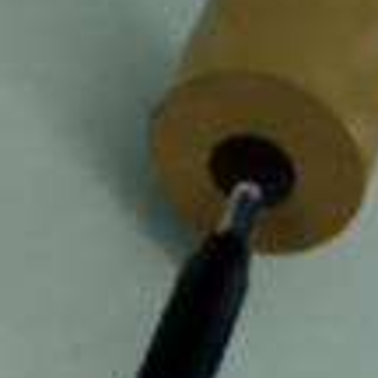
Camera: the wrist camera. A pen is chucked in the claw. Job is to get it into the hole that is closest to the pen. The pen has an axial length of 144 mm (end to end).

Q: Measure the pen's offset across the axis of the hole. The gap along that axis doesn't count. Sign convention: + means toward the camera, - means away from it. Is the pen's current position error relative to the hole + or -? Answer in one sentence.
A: The error is +.

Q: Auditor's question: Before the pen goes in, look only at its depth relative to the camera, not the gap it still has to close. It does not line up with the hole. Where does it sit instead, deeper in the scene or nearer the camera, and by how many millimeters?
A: Nearer the camera, 2 mm

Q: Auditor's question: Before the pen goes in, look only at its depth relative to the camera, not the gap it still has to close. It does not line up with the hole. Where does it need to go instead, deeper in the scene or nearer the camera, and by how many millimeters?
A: Deeper in the scene, 2 mm
